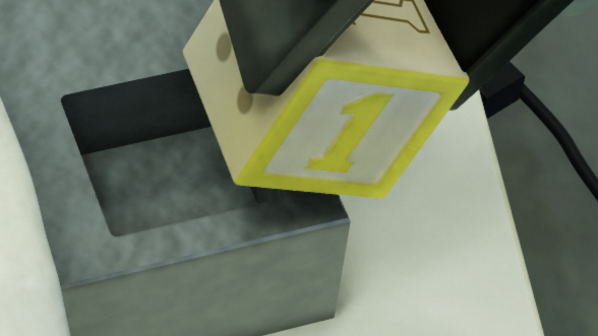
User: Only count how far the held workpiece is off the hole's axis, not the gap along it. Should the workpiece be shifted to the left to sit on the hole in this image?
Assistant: Yes
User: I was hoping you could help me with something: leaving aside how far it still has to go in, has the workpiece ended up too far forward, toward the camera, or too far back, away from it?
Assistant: forward
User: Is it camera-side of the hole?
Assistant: Yes.
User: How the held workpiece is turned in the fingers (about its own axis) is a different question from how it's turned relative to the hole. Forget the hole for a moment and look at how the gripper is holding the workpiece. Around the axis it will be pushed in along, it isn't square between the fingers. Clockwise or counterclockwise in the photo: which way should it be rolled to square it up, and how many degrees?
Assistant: counterclockwise, 2.3 degrees
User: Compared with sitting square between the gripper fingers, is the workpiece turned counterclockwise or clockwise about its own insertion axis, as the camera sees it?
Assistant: Clockwise
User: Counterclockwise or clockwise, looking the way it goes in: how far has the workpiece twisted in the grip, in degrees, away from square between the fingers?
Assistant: clockwise, 2.3 degrees
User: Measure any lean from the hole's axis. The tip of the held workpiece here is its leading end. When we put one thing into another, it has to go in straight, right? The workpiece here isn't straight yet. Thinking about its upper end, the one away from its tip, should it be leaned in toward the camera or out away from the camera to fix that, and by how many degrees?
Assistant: In toward the camera, 11.2 degrees.
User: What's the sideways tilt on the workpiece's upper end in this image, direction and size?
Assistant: Right, 21.8°
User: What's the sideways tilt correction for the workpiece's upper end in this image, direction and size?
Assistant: Left, 21.8°
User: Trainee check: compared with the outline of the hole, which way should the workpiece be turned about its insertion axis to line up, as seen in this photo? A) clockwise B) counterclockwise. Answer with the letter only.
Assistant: B
